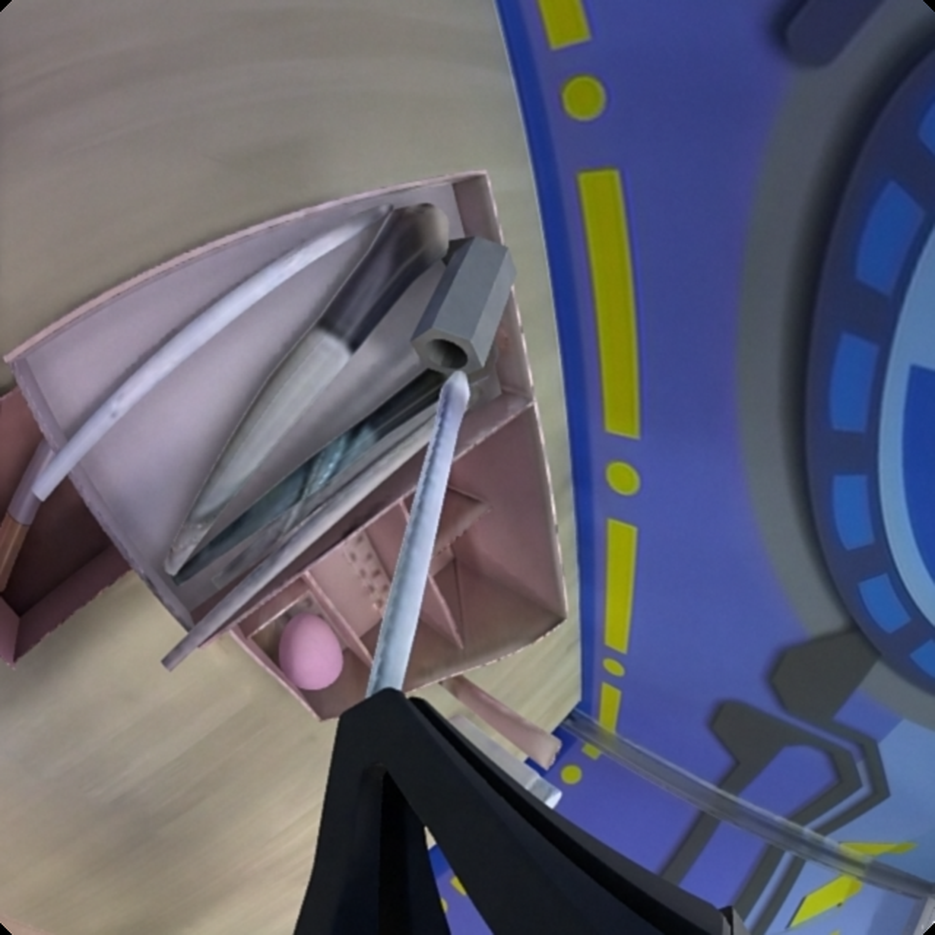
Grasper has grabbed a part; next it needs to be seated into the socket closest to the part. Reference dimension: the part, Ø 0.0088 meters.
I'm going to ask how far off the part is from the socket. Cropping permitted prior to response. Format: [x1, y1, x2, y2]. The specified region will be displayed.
[350, 310, 530, 490]
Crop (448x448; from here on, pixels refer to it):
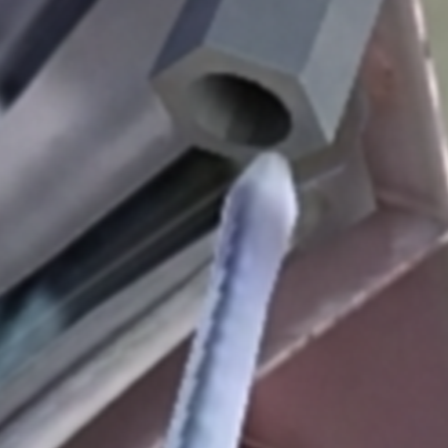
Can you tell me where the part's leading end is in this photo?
[272, 163]
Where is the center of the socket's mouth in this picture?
[238, 111]
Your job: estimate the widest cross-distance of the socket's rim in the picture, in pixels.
114 px
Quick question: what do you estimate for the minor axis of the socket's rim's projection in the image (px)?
66 px
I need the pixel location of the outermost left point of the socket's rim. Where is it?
[184, 90]
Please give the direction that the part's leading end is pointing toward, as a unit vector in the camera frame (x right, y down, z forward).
[0.16, -0.79, 0.59]
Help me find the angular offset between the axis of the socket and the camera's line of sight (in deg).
54.2 degrees
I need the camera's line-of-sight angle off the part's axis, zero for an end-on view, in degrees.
42.9 degrees
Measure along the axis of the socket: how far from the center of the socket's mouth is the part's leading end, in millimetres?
3.2 mm
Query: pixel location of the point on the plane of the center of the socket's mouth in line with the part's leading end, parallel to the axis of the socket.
[279, 144]
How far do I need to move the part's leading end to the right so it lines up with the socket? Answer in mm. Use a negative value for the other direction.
-6.4
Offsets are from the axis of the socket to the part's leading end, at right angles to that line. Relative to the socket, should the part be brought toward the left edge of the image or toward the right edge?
It should be brought toward the left edge.
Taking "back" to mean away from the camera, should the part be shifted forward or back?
forward
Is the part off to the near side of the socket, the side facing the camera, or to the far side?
far
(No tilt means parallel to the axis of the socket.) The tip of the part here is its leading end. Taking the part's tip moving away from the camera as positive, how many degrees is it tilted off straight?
13.4°
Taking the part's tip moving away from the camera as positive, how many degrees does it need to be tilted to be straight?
-13.4°
